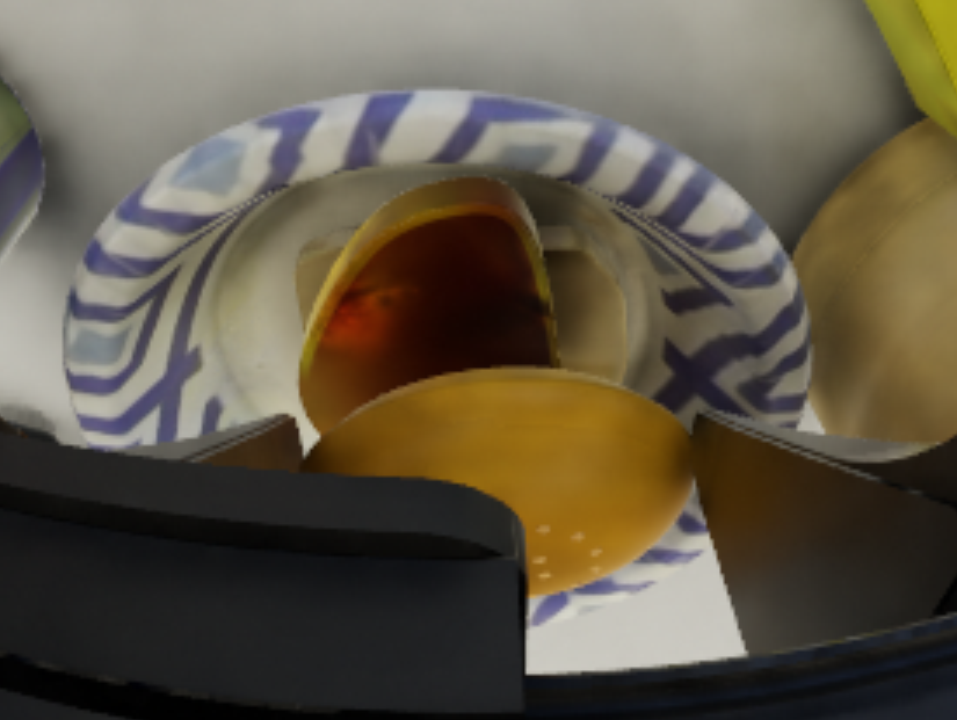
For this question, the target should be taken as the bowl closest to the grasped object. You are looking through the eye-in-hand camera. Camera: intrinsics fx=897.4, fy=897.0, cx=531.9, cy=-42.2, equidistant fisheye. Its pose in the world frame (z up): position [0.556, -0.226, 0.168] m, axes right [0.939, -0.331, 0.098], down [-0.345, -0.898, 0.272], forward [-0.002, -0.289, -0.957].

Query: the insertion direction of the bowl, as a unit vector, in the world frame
[0.00, 0.00, -1.00]

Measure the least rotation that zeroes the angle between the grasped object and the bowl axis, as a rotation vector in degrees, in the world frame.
[-10, 2, 0]

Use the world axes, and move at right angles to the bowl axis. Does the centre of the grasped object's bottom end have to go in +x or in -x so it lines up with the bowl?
-x

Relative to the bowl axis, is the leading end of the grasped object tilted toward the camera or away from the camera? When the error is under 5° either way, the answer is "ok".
Toward

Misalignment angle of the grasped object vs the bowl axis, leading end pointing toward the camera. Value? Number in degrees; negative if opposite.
10

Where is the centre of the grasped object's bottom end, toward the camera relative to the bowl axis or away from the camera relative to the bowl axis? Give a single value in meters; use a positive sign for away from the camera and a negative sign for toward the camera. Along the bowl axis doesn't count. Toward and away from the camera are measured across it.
-0.0009

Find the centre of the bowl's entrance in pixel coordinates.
[438, 447]

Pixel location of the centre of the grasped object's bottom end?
[492, 471]

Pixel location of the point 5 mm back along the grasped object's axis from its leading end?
[494, 493]

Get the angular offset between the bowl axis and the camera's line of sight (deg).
47°

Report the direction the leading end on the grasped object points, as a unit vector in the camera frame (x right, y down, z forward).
[-0.11, -0.43, 0.90]

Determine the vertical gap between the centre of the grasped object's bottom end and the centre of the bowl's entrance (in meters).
0.0078 m

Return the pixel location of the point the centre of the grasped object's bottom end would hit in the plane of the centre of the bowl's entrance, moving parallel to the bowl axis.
[489, 442]

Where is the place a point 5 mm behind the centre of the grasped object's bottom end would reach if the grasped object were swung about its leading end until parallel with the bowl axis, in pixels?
[493, 490]
